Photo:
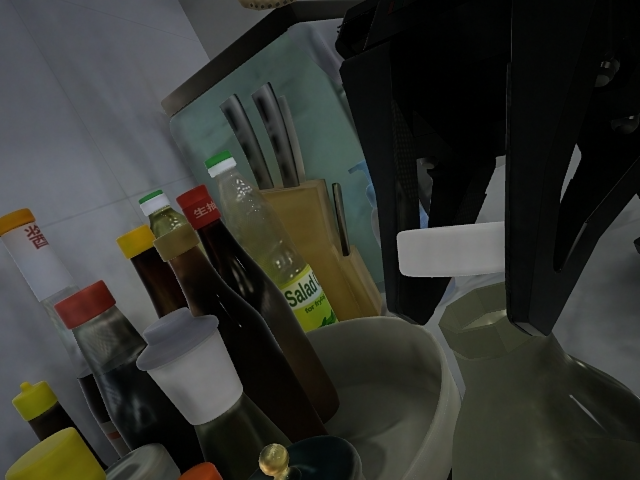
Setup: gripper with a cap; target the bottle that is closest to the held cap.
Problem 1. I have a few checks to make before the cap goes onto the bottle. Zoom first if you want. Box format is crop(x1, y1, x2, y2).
crop(340, 200, 560, 420)
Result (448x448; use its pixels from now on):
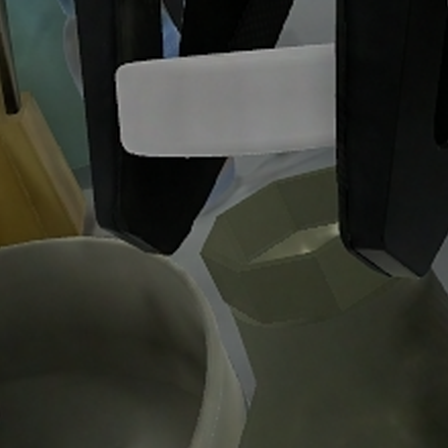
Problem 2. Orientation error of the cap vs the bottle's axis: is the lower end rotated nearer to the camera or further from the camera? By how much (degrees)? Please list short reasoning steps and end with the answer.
If it were straight, the cap would be seen about 70° from end-on
It's seen about 84° from end-on
Its top leans 84 - 70 = 14° further from the camera, so its lower end points nearer to the camera
Answer: 14° nearer
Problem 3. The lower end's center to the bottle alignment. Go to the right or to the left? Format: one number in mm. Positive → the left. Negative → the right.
-1.5
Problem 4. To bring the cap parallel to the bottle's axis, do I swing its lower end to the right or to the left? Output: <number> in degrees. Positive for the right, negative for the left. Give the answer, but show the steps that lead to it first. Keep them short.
Lower end at (245, 143)
10 mm back along its center line: (238, 65)
If it were straight, that would be at (213, 75)
The difference has a component of 27.1 px to the right
At about 8.12 px/mm, that's 27.1 / 8.12 = 3.3 mm
Its top leans asin(3.3 / 10) = 19° that way, so its lower end points to the left
Answer: 19
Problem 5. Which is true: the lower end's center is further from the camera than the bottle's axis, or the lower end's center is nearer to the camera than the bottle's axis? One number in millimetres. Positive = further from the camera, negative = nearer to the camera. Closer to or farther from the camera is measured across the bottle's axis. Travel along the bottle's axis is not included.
-2.2
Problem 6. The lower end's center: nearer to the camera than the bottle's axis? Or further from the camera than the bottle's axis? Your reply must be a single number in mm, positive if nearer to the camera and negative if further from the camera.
2.2
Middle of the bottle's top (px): (292, 215)
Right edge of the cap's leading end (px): (377, 134)
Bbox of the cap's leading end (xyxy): [123, 129, 377, 160]
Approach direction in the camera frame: [0.46, 0.87, 0.17]
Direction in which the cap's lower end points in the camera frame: [0.10, 1.00, 0.02]
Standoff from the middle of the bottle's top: 12.4 mm
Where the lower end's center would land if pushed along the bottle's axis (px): (284, 226)
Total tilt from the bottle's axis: 24°
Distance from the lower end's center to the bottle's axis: 2.6 mm
